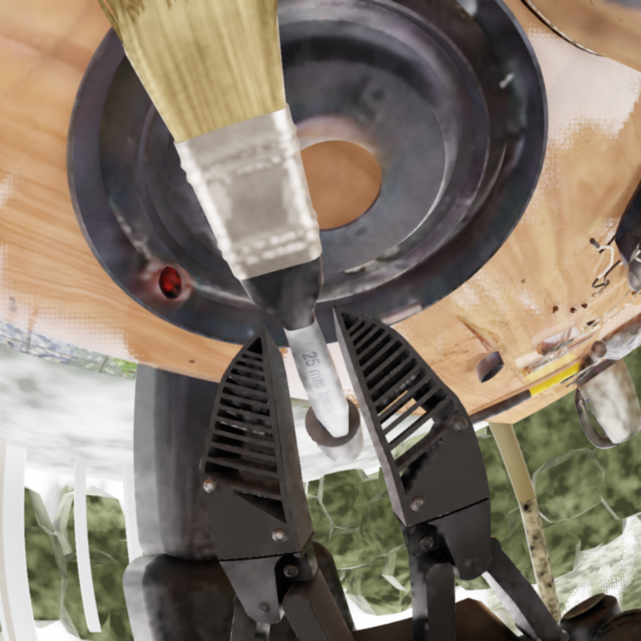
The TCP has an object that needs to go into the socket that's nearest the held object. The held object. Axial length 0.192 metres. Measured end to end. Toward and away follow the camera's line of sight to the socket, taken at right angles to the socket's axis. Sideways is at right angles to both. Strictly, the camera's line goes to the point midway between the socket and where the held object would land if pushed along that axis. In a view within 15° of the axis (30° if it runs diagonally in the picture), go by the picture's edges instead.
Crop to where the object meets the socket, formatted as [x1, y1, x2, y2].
[290, 380, 390, 480]
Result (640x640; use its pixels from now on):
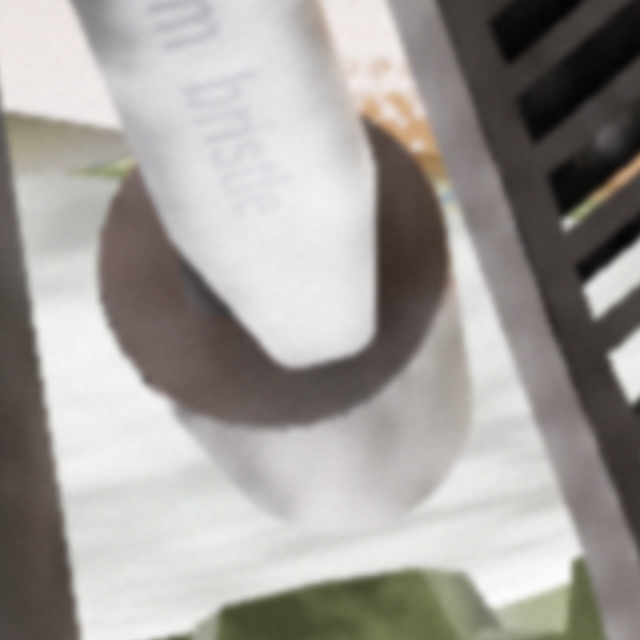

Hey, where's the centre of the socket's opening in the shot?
[270, 257]

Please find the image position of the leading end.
[319, 327]

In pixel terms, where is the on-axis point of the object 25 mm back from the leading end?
[276, 214]

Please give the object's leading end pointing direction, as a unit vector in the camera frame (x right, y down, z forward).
[0.17, 0.62, 0.76]

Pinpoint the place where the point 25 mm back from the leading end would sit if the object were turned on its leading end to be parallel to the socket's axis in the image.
[284, 247]

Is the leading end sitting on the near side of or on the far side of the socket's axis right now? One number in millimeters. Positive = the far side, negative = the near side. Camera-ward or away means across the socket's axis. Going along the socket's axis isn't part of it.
-8

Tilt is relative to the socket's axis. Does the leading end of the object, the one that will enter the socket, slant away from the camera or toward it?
toward

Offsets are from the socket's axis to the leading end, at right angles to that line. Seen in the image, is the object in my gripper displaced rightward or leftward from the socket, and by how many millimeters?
Rightward, 1 mm

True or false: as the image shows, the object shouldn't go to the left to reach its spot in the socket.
False
